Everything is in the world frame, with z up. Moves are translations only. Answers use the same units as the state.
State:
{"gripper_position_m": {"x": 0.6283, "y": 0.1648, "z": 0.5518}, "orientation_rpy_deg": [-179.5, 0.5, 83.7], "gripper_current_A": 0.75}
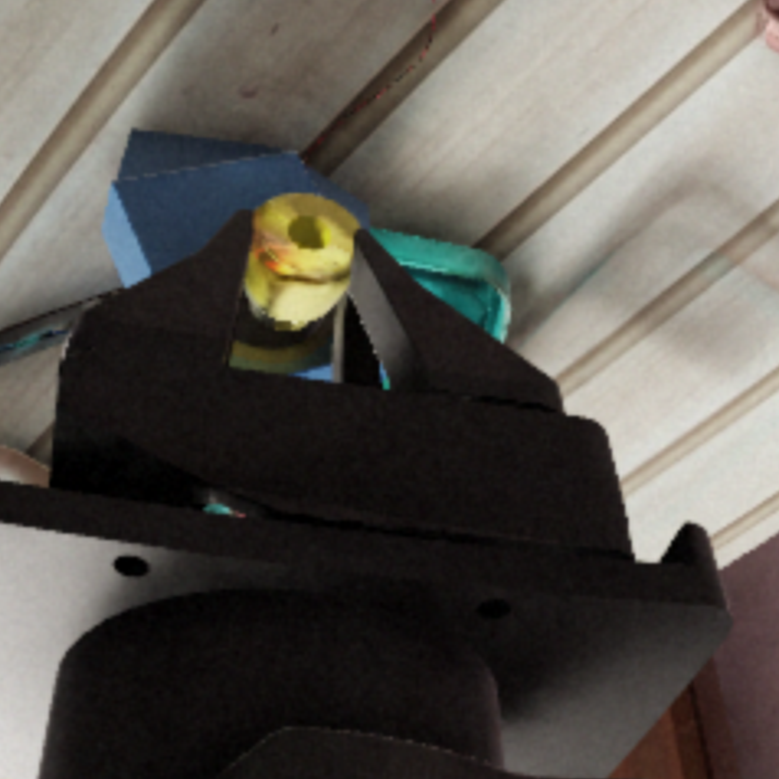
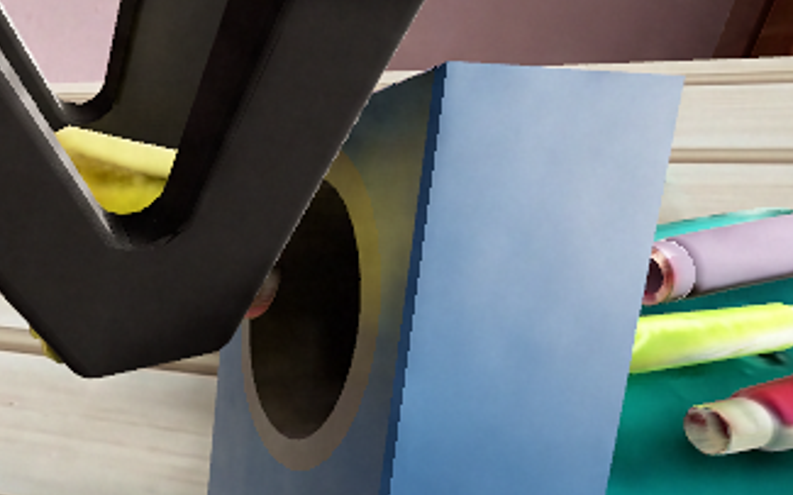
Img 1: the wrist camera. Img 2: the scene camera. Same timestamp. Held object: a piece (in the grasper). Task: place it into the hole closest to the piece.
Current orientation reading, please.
[-179.5, 0.5, 83.7]
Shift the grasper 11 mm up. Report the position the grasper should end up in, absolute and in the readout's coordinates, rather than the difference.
{"x": 0.6283, "y": 0.1648, "z": 0.5628}
